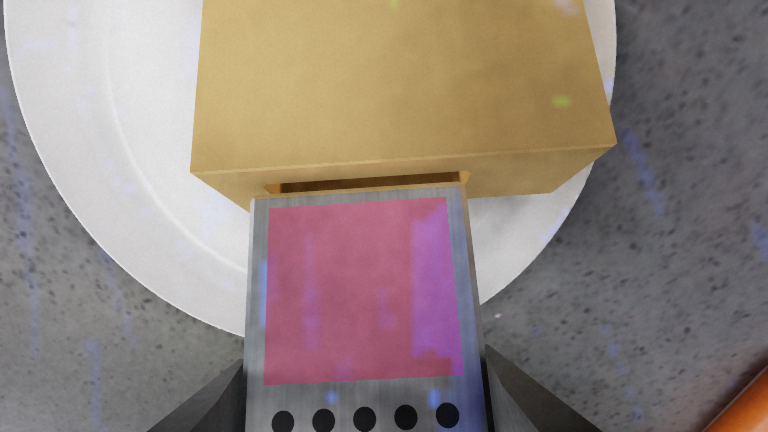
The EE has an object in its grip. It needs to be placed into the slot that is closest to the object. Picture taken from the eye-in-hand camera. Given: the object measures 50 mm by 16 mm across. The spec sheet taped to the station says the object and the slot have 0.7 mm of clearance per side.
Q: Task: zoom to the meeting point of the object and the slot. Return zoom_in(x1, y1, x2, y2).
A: zoom_in(140, 30, 530, 420)
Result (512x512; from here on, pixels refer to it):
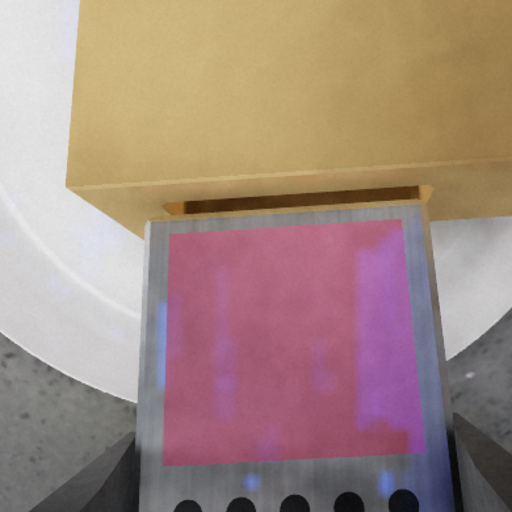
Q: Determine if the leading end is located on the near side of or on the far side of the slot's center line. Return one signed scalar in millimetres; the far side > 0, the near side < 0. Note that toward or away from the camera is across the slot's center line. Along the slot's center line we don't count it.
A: -4.7
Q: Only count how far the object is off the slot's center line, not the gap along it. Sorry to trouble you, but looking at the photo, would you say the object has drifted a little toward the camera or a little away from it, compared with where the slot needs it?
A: toward
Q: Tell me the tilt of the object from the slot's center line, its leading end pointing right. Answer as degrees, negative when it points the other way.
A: 0
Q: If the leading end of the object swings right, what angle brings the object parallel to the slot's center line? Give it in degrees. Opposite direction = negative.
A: 0
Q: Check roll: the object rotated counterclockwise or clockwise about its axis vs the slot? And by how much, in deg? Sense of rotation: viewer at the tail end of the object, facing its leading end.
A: 1 degree counterclockwise
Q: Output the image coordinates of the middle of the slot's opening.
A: (300, 209)
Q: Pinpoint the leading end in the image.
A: (288, 219)
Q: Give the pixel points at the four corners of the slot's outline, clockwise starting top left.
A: (157, 203), (436, 184), (420, 214), (185, 229)
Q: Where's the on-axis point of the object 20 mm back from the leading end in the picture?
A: (292, 325)
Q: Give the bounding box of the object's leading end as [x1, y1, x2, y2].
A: [142, 195, 427, 238]
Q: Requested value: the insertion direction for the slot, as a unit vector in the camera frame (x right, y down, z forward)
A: [-0.06, -0.97, 0.25]
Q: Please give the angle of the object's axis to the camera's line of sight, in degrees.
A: 72
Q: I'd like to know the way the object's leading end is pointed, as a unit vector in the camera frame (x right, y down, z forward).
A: [-0.05, -0.96, 0.26]
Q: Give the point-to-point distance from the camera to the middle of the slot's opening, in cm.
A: 9.7 cm
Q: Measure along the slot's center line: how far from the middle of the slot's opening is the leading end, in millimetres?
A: 3.5 mm
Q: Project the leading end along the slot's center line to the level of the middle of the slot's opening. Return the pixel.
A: (287, 201)
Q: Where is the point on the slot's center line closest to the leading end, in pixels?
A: (301, 225)
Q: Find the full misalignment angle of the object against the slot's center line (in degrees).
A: 1
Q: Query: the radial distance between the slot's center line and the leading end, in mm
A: 5.3
